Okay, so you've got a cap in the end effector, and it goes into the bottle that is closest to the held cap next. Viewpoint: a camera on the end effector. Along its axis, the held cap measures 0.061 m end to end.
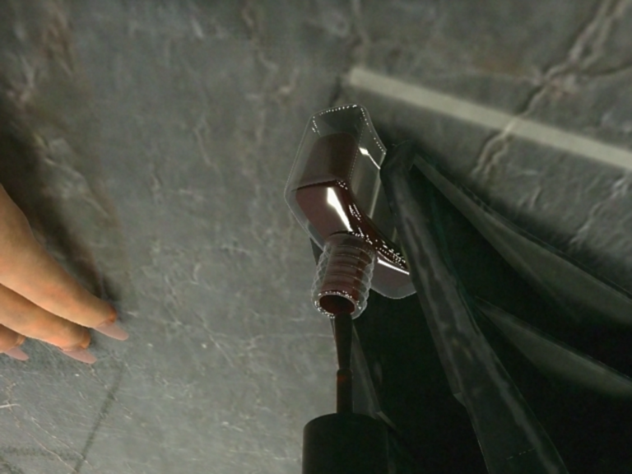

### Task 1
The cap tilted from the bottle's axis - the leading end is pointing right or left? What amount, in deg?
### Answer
Left, 12 degrees
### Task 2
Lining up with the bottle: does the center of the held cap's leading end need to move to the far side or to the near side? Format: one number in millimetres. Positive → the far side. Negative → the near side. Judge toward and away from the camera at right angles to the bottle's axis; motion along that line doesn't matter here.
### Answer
0.6
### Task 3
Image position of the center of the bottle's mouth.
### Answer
[336, 305]
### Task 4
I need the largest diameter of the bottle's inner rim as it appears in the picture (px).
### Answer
36 px
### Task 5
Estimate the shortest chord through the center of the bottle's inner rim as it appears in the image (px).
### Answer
19 px
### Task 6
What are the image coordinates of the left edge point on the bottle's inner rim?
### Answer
[319, 300]
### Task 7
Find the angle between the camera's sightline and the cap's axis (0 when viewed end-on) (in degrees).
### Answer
56 degrees
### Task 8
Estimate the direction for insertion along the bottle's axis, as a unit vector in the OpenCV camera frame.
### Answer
[0.24, -0.76, 0.60]
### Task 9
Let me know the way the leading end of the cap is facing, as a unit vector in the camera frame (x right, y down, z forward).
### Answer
[0.02, -0.76, 0.65]
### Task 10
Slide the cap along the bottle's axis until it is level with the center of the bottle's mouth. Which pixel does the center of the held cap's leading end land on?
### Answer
[345, 306]
